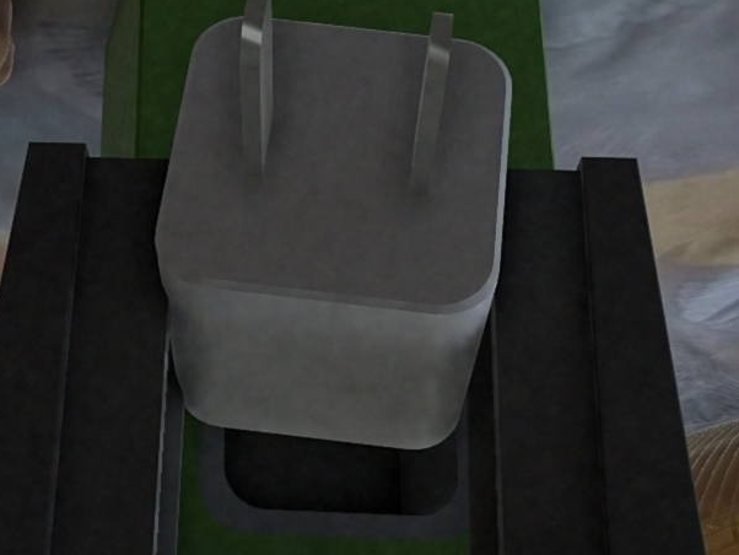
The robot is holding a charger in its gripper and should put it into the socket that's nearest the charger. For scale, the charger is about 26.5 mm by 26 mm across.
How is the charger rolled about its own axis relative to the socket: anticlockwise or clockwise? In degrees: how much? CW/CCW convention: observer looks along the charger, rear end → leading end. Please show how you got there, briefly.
Across its leading end, its midline runs from (193, 299) to (466, 331)
Matched to the socket, that would run from (191, 318) to (466, 312)
So it's rolled about 9° clockwise
Answer: 9° clockwise
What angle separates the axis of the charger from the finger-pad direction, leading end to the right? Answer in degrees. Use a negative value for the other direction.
0
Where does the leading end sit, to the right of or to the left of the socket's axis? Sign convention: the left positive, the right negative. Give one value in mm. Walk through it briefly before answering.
Leading end at (329, 315), socket at (341, 396)
Gap along the axis ≈ 25.9 mm
Pushed straight in, it lands at (266, 394)
Its miss has a component of 75.4 px to the left
Scale that way ≈ 8.58 px/mm
Offset = 75.4 / 8.58 = 8.8 mm
Answer: 8.8
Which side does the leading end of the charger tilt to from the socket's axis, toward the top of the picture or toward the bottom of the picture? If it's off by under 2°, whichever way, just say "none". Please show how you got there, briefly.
Leading end at (329, 315)
30 mm back along its center line: (340, 140)
If it were straight, that would be at (434, 184)
The difference has a component of 38.3 px toward the top of the picture
At about 11.51 px/mm, that's 38.3 / 11.51 = 3.3 mm
Its rear end leans asin(3.3 / 30) = 6° that way, so its leading end points toward the bottom of the picture
Answer: down
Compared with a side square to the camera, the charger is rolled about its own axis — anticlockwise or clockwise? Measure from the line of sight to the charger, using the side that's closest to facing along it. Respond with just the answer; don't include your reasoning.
clockwise
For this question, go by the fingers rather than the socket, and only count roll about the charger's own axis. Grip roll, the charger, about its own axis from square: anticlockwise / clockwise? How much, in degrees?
6° clockwise
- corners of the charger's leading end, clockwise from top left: (214, 186), (475, 216), (456, 457), (170, 423)
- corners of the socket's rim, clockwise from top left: (225, 277), (448, 296), (460, 517), (223, 507)
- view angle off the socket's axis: 24°
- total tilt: 15°
